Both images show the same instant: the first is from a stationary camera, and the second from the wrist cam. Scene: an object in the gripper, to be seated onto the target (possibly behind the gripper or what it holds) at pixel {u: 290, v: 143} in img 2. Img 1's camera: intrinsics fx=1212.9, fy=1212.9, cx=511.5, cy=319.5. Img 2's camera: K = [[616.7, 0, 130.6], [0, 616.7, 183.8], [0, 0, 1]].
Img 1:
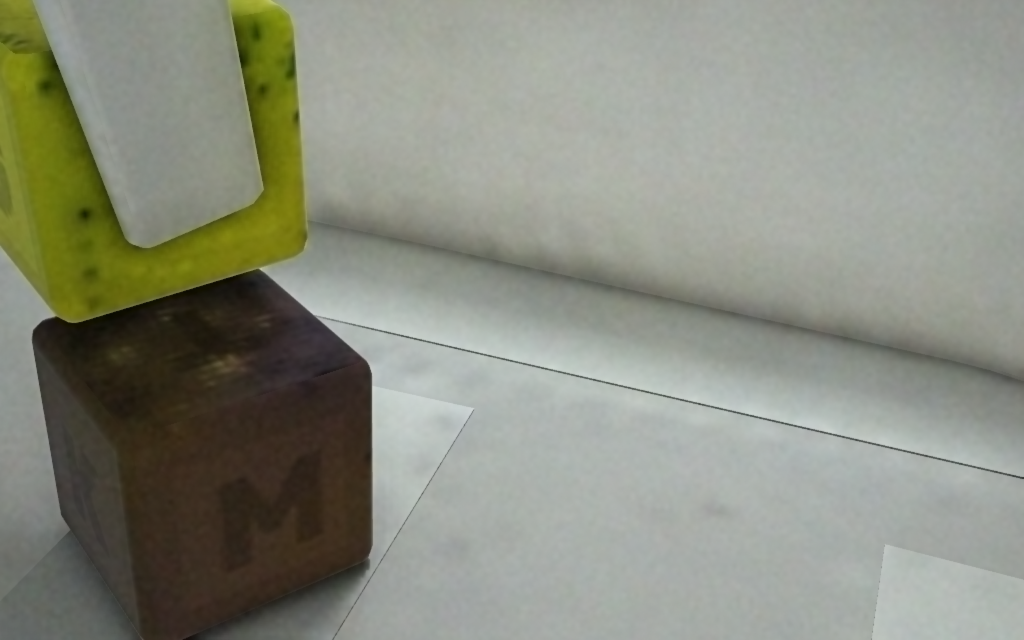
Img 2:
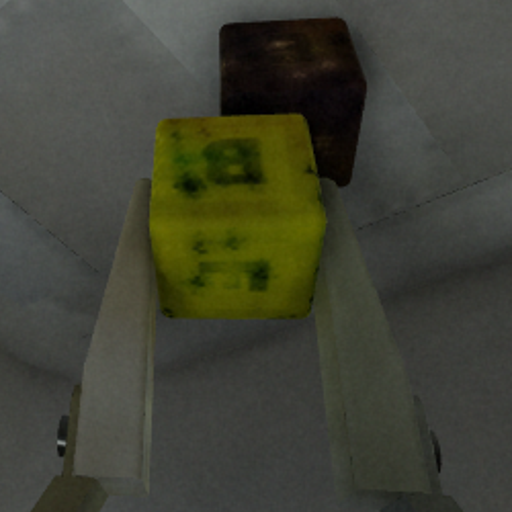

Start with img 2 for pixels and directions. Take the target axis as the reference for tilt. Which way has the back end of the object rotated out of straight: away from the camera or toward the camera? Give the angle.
Away from the camera, 2°
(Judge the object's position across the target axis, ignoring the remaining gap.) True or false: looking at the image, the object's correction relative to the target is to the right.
True
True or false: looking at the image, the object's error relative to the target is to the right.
False
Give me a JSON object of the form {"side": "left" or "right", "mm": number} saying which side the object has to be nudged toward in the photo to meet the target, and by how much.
{"side": "right", "mm": 16.3}
